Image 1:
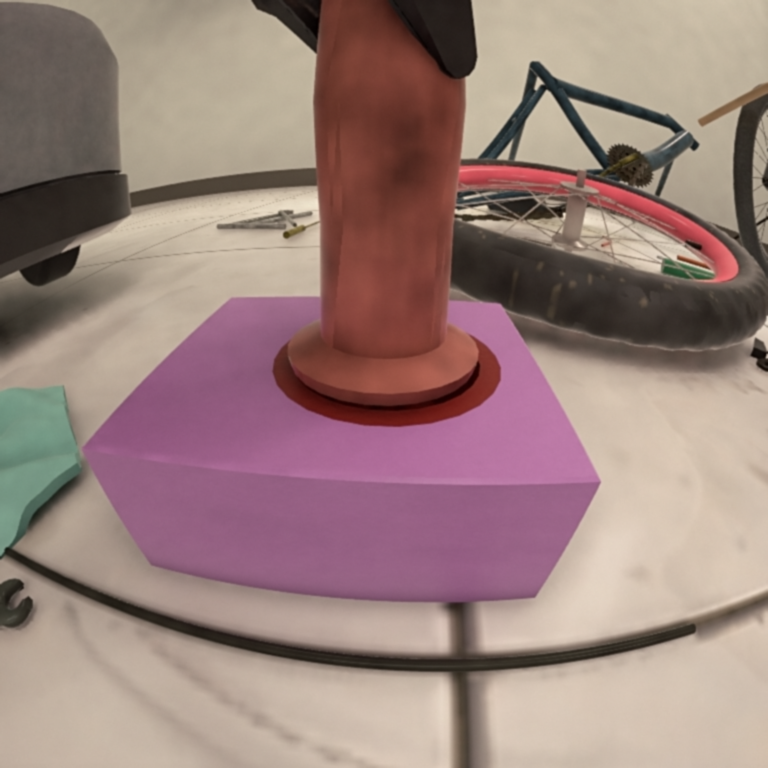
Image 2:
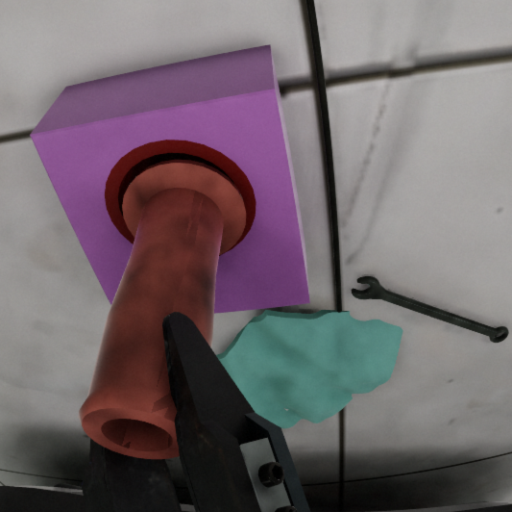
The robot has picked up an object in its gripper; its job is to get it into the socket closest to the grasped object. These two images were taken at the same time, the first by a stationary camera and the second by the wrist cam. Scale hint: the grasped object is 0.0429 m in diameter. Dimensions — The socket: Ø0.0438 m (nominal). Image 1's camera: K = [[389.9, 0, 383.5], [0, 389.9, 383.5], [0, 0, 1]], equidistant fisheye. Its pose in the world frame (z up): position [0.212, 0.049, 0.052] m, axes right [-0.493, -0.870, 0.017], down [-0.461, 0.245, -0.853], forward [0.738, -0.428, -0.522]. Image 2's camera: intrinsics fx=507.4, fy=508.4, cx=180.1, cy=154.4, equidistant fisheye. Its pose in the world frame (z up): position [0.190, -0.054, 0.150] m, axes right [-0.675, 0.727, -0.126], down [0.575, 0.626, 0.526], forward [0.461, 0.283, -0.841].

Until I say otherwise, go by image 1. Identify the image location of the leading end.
(382, 354)

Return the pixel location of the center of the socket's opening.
(387, 356)

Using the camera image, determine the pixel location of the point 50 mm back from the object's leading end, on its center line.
(388, 125)

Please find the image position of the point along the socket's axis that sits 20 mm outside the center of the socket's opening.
(389, 274)

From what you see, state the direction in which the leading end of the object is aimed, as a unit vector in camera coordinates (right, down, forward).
[-0.02, 0.86, 0.52]

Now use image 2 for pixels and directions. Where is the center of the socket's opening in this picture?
(179, 206)

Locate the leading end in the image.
(184, 210)

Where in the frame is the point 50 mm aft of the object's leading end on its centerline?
(161, 320)

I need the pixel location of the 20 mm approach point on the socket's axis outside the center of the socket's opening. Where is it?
(171, 244)

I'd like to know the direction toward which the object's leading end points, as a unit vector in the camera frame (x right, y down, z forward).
[0.13, -0.52, 0.84]

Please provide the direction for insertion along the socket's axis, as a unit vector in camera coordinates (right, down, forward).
[0.13, -0.53, 0.84]

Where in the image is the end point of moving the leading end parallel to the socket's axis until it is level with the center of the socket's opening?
(185, 207)

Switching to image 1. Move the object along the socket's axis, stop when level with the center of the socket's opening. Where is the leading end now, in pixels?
(382, 360)

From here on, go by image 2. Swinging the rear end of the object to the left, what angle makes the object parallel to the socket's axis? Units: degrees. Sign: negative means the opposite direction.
-0.4

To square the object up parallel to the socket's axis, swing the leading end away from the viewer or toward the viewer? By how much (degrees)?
toward, 0.2 degrees
